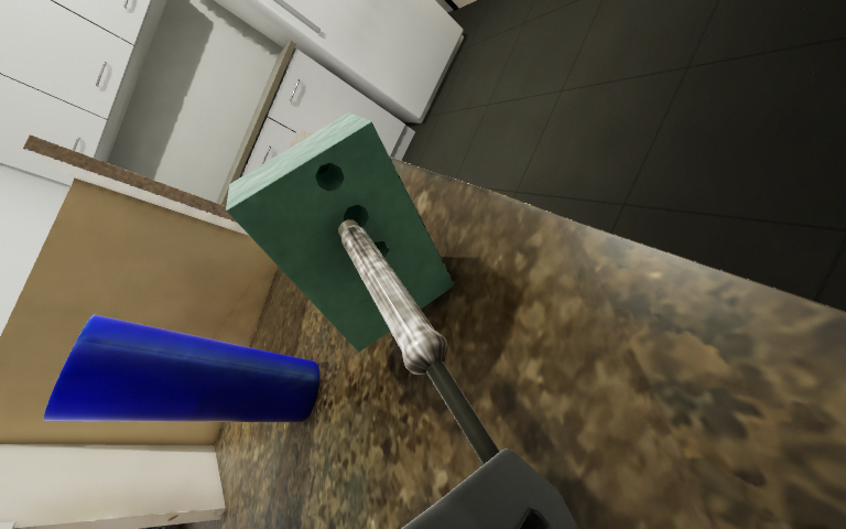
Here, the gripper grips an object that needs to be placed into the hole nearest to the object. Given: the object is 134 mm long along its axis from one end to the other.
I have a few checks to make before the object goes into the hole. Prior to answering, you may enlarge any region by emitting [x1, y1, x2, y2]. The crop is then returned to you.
[280, 180, 400, 300]
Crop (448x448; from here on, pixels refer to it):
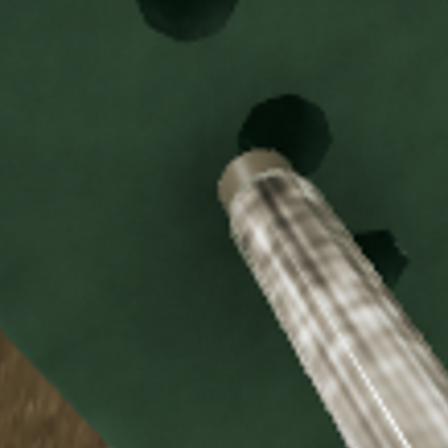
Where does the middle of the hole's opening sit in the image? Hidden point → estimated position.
(285, 140)
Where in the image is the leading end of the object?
(252, 177)
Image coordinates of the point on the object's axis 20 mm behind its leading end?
(318, 282)
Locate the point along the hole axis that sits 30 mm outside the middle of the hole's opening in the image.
(361, 239)
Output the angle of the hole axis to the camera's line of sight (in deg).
24
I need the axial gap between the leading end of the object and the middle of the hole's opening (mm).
11.2
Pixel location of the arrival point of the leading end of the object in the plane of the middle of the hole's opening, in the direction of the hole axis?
(230, 143)
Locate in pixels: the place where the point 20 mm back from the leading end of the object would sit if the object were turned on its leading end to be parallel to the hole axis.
(301, 250)
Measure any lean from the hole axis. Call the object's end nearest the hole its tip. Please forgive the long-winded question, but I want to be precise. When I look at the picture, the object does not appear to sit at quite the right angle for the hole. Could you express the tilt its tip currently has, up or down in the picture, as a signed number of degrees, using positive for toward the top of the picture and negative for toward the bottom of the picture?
+12°
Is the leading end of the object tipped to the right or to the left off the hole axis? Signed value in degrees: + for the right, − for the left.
-4
